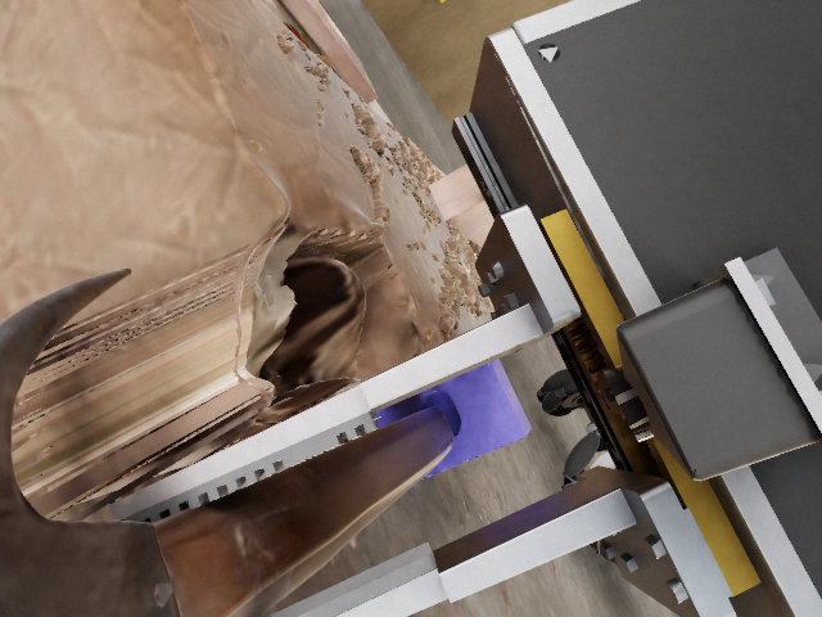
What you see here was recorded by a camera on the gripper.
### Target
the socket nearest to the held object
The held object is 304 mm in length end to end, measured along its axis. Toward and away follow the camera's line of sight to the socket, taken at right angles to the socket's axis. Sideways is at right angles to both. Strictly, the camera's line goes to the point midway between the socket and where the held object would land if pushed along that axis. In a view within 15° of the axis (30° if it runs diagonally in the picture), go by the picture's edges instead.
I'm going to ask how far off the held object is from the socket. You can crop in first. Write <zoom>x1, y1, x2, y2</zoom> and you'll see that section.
<zoom>350, 340, 520, 510</zoom>
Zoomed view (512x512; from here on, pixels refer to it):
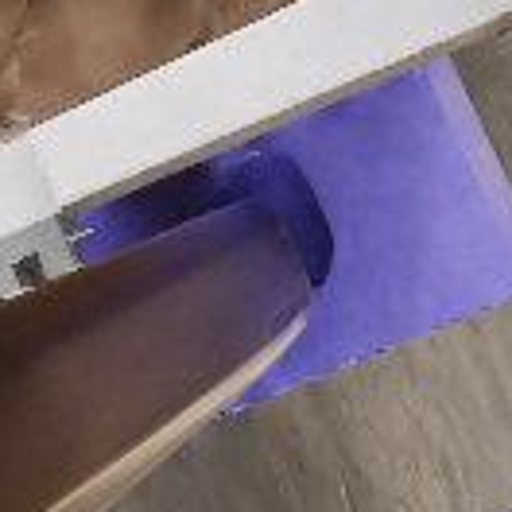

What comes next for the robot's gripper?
Tilt the held object's back end 5 degrees away from the camera, pivoting on its leading end. Shift the held object 7 mm up in the image and 8 mm toward the camera. Then guide it straight in.

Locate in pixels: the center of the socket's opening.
(271, 225)

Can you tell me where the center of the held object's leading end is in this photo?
(254, 273)

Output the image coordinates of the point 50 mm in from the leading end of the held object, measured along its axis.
(198, 307)

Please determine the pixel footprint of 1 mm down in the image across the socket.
4.9

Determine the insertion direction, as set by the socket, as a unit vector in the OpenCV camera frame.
[0.31, 0.05, 0.95]

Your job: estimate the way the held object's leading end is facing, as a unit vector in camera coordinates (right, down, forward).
[0.24, 0.10, 0.97]

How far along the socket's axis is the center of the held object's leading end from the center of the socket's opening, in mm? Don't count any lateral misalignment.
Hard to tell from this far: roughly 0 to 27 mm. A closer look would help.

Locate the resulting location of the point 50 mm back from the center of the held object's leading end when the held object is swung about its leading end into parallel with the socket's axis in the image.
(178, 320)

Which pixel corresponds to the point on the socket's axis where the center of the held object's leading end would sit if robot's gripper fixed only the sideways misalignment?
(269, 226)

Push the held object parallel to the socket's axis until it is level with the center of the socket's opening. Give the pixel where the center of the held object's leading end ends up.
(256, 272)
